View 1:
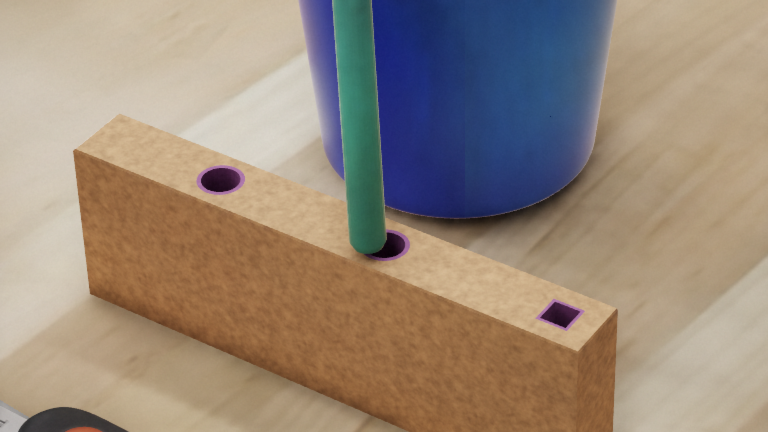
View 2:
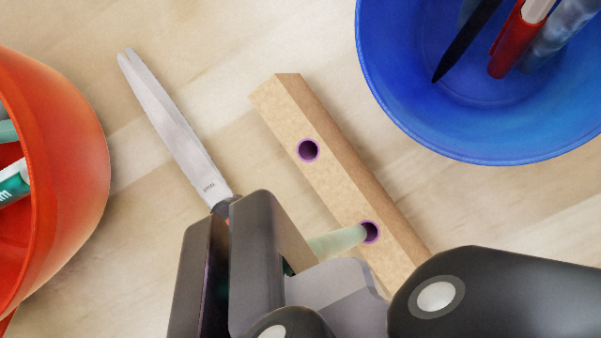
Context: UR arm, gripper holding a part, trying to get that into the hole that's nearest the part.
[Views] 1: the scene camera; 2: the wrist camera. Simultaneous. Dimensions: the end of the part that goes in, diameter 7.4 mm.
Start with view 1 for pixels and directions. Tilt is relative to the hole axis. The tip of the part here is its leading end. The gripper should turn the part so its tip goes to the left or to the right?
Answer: So the tip goes to the left.
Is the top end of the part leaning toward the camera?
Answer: No
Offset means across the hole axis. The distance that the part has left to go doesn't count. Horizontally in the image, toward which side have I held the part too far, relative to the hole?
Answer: The left.
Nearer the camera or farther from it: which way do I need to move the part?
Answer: Farther from it.
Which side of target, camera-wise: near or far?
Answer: Near.
